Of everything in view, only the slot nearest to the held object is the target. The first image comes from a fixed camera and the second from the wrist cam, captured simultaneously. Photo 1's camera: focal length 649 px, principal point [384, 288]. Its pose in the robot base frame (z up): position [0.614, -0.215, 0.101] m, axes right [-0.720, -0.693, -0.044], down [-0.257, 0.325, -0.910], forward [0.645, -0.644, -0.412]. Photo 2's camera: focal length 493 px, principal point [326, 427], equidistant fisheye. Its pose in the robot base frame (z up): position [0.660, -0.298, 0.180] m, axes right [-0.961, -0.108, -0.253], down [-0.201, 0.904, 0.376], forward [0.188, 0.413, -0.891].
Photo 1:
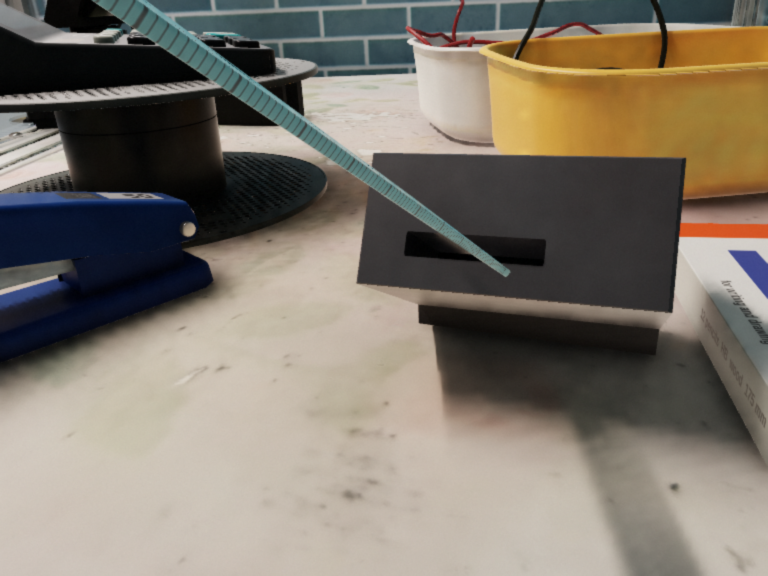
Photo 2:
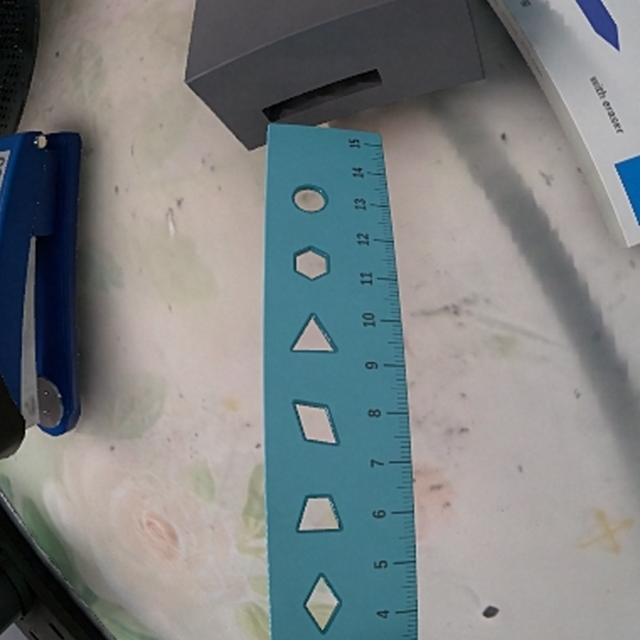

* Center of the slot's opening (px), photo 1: [472, 247]
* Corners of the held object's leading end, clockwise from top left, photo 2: [268, 122], [381, 133], [379, 137], [267, 127]
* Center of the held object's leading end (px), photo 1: [457, 235]
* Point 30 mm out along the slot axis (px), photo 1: [439, 220]
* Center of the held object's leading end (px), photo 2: [325, 129]
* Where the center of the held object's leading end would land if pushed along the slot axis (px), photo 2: [320, 95]
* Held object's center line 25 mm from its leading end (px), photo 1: [417, 206]
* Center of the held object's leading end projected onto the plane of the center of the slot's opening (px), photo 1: [471, 247]
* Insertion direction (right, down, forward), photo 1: [0.34, 0.12, 0.93]

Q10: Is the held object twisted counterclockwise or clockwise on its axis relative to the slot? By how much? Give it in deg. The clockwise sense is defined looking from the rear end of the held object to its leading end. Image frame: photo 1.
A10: 32° clockwise

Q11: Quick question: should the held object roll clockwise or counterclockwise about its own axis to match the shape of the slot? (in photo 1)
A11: Counterclockwise

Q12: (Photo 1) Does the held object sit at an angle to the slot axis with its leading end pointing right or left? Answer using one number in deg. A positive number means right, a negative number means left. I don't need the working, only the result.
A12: 3

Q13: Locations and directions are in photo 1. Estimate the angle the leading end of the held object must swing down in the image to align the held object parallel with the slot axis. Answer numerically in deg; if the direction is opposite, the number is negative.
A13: -1
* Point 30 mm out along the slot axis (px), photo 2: [332, 173]
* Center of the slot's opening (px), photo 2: [321, 95]

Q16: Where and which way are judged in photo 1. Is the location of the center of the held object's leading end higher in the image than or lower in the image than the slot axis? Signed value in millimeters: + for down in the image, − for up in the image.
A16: -0.2
